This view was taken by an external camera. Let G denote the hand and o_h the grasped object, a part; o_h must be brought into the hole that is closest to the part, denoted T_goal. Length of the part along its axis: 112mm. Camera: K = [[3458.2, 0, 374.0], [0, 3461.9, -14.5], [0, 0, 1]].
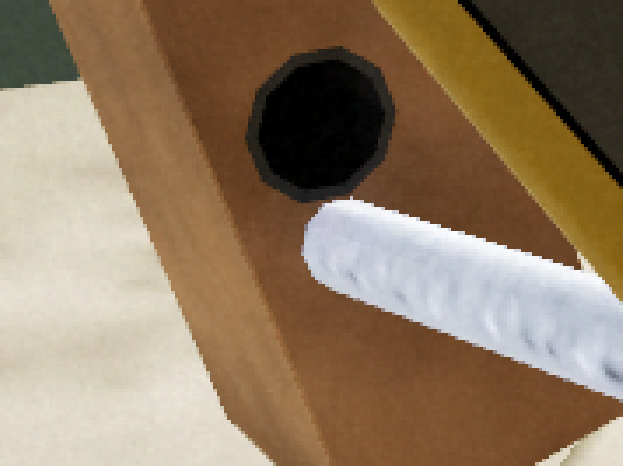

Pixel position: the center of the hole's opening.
(321, 124)
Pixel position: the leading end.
(341, 244)
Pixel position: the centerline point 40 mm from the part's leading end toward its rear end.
(603, 335)
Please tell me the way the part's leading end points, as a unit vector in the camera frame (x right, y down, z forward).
[-0.38, -0.06, 0.92]
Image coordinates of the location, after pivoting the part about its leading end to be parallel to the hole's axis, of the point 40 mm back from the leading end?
(611, 460)
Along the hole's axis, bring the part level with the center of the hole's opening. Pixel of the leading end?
(324, 229)
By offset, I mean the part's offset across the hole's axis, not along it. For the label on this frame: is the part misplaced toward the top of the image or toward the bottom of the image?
Bottom
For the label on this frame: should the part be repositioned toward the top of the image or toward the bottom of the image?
Top
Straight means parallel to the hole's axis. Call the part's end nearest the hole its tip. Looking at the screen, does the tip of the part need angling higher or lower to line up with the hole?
Higher
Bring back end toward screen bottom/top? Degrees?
Toward screen bottom, 11°
